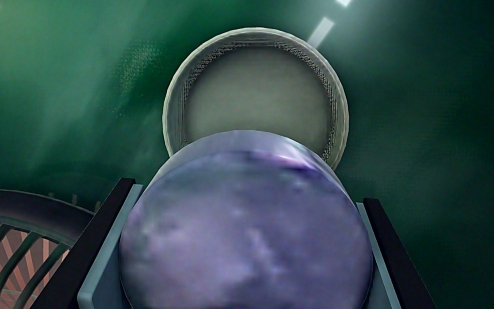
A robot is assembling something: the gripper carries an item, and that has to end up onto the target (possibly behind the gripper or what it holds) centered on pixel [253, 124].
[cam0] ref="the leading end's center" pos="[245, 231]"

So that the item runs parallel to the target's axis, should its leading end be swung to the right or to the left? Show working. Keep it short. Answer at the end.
Leading end at [245, 231]
20 mm back along its center line: [243, 275]
If it were straight, that would be at [238, 262]
The difference has a component of 5.3 px to the right
At about 4.13 px/mm, that's 5.3 / 4.13 = 1.3 mm
Its rear end leans asin(1.3 / 20) = 4° that way, so its leading end points to the left
=> right

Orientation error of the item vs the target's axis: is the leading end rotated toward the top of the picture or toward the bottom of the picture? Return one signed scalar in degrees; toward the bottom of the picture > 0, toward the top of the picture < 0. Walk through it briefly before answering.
Leading end at [245, 231]
20 mm back along its center line: [243, 275]
If it were straight, that would be at [238, 262]
The difference has a component of 13.6 px toward the bottom of the picture
At about 3.92 px/mm, that's 13.6 / 3.92 = 3.5 mm
Its rear end leans asin(3.5 / 20) = 10° that way, so its leading end points toward the top of the picture
=> -10

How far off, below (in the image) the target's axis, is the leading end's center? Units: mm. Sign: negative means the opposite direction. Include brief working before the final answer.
Leading end at [245, 231], target at [253, 124]
Gap along the axis ≈ 10.3 mm
Pushed straight on, it lands at [248, 219]
Its miss has a component of 95.9 px toward the bottom of the picture
Scale that way ≈ 3.09 px/mm
Offset = 95.9 / 3.09 = 31.0 mm
=> 31.0

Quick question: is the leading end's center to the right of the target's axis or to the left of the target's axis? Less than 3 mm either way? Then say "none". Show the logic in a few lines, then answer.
Leading end at [245, 231], target at [253, 124]
Gap along the axis ≈ 10.3 mm
Pushed straight on, it lands at [248, 219]
Its miss has a component of 4.6 px to the left
Scale that way ≈ 3.14 px/mm
Offset = 4.6 / 3.14 = 1.5 mm
=> none

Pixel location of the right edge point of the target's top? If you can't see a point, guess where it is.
[349, 124]

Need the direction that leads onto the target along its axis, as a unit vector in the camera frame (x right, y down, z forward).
[0.10, -0.14, 0.99]

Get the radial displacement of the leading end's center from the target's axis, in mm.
31.1 mm
